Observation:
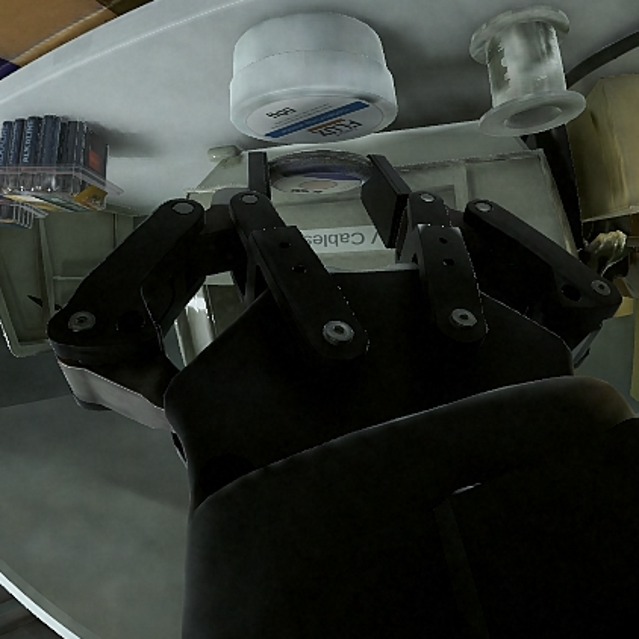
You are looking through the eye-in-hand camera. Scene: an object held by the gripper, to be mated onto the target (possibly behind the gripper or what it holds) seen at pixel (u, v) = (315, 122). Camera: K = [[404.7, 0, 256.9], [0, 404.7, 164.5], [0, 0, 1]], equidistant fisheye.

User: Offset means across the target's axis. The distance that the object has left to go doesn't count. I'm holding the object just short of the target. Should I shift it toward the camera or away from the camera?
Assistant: I should shift it toward the camera.
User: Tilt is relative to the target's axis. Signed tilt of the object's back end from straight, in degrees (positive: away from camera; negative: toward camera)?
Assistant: -2°
